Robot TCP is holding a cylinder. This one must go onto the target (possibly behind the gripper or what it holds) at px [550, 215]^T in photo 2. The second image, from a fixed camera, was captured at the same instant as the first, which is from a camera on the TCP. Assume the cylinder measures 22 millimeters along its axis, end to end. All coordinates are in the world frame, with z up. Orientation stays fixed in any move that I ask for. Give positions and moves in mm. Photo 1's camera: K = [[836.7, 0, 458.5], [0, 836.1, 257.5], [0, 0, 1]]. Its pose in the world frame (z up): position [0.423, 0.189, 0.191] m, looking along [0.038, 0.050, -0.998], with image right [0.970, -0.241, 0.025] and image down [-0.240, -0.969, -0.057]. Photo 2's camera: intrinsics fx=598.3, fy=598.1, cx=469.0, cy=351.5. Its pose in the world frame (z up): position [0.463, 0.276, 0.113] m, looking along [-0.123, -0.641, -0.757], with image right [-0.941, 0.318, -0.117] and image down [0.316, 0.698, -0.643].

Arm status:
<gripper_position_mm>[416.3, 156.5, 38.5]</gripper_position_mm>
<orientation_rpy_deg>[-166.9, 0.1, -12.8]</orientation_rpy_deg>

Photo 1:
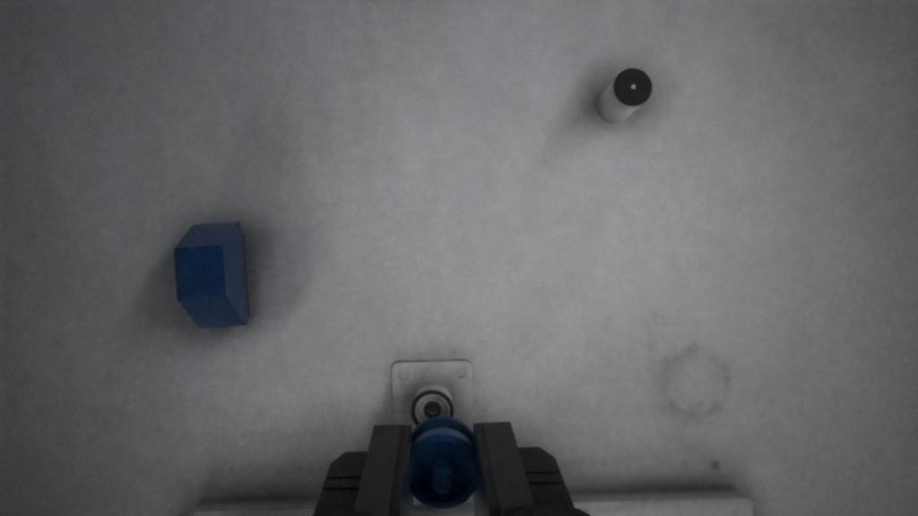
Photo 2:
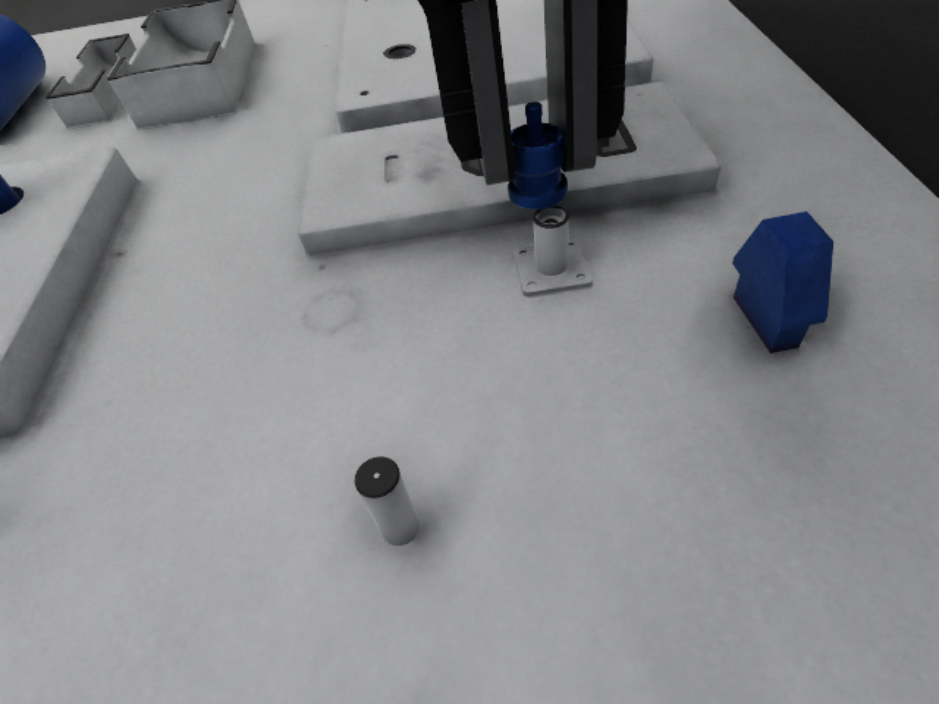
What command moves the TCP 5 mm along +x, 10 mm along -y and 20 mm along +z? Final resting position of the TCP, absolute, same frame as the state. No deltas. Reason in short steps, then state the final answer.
Now at [416.3, 156.5, 38.5]
Move by [5.0, -10.0, 20.0]
x: 416.3 + 5.0 = 421.3
y: 156.5 - 10.0 = 146.5
z: 38.5 + 20.0 = 58.5
So: [421.3, 146.5, 58.5]

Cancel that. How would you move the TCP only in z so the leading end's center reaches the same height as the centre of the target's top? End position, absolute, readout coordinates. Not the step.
[416.3, 156.5, 37.5]
